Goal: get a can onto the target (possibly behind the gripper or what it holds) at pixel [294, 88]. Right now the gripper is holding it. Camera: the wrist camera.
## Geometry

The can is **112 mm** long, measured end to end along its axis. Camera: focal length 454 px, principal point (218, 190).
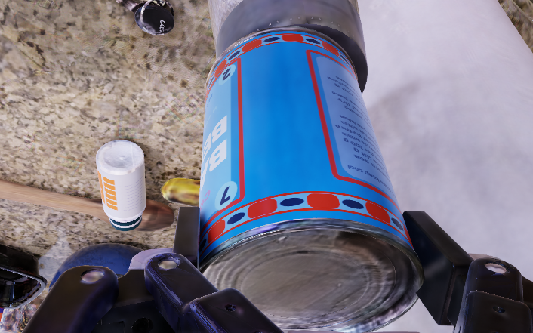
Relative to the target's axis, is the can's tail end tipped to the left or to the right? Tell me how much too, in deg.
0°

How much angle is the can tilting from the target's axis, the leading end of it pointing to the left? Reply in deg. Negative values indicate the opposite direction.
0

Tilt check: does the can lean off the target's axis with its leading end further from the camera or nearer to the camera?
Further

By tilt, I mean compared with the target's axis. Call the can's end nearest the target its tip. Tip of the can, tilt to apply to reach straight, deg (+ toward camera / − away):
6°

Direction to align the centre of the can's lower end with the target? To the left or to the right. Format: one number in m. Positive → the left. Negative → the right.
-0.0076

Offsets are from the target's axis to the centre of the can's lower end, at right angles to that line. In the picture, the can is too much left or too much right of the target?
Too much left
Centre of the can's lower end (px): (279, 96)
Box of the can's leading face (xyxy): [204, 25, 357, 152]
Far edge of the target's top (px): (300, 137)
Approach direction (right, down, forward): [-0.01, -0.80, 0.60]
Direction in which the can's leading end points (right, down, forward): [0.02, -0.73, 0.68]
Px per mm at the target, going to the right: 2.0
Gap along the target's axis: 0.0050 m
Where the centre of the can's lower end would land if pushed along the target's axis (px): (278, 90)
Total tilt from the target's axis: 6°
